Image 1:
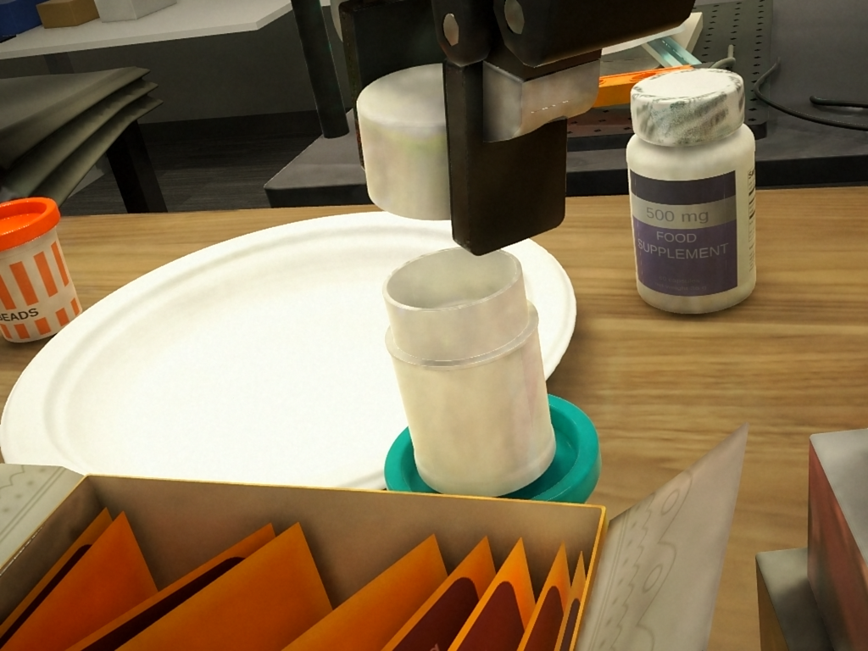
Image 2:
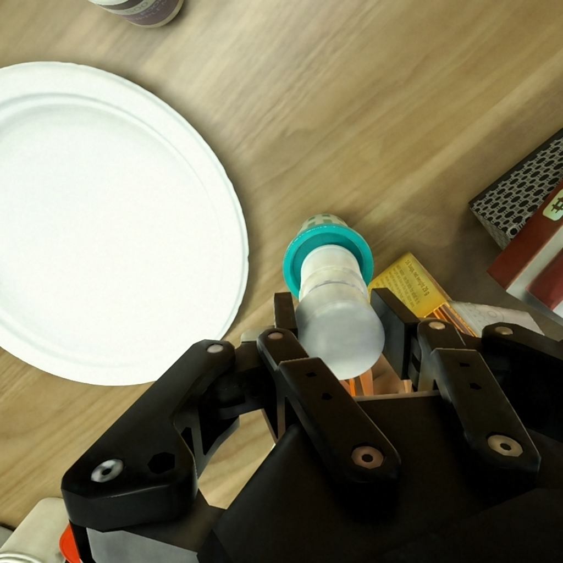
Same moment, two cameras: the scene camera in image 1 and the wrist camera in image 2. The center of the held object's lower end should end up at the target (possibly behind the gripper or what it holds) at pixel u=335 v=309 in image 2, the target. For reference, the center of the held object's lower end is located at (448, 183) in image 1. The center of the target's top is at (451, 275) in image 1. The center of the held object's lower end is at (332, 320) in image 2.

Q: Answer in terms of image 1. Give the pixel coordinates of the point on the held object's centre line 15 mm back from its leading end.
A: (442, 113)
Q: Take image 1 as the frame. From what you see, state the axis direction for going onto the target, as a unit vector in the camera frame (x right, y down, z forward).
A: [0.18, 0.86, 0.48]
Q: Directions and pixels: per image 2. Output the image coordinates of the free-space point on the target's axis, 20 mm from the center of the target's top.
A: (338, 330)
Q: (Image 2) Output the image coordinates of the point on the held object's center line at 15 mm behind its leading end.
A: (340, 337)
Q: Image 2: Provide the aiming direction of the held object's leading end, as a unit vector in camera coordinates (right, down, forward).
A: [-0.07, -0.35, 0.93]
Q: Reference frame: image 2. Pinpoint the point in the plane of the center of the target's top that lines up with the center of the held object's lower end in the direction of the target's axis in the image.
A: (329, 300)
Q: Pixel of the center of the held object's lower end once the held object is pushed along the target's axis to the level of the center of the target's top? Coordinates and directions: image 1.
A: (463, 264)
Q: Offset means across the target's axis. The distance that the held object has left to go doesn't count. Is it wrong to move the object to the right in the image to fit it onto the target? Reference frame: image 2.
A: No
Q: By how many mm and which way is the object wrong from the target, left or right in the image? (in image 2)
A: 2 mm left
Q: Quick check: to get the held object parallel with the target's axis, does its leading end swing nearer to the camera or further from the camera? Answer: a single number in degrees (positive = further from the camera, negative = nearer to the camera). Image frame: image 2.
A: -0.6
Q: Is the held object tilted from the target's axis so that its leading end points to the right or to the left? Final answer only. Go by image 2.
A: left
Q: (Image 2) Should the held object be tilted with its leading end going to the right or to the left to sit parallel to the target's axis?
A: right
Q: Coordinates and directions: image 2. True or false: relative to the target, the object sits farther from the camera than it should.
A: False
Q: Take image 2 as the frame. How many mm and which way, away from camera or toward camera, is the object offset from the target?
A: 5 mm toward the camera.
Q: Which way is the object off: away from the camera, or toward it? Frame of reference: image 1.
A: away
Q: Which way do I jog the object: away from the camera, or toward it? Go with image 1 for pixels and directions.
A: toward
